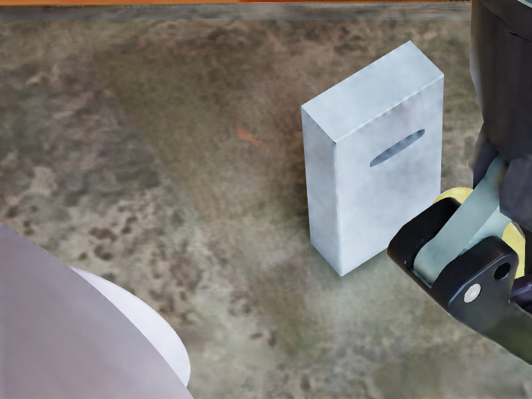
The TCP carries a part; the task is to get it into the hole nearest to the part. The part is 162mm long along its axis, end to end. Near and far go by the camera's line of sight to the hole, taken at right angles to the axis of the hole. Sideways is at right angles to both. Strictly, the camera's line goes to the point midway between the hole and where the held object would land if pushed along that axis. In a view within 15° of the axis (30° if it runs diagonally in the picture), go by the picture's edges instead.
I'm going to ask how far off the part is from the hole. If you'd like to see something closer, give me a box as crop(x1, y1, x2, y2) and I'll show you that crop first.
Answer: crop(330, 100, 480, 250)
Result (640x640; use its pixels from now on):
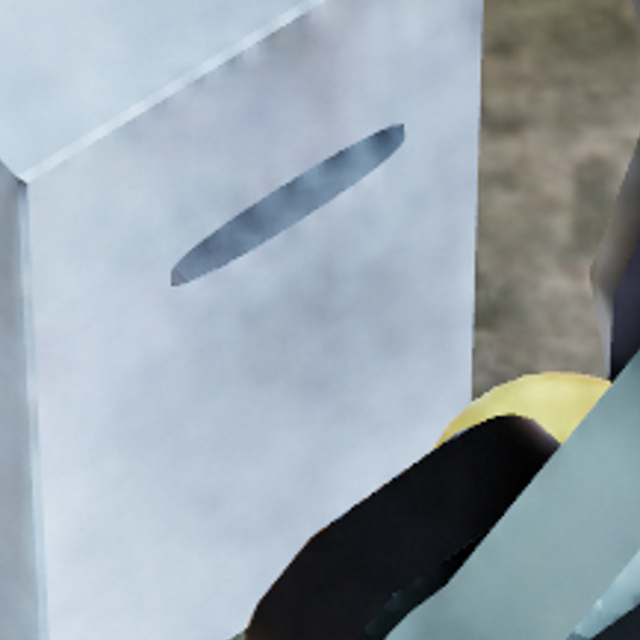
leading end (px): (479, 401)
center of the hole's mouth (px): (288, 204)
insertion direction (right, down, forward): [-0.58, -0.66, 0.49]
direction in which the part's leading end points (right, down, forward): [-0.55, -0.64, 0.53]
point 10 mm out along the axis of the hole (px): (367, 287)
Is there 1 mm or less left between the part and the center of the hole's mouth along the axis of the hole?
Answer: no
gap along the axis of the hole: 26.0 mm
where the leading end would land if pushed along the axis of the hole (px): (271, 182)
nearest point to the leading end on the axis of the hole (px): (495, 422)
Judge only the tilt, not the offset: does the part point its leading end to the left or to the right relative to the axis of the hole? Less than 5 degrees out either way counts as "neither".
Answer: neither
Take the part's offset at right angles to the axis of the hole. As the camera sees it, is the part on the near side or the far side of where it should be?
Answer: the near side
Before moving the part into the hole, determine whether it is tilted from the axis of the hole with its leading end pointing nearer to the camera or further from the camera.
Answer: further
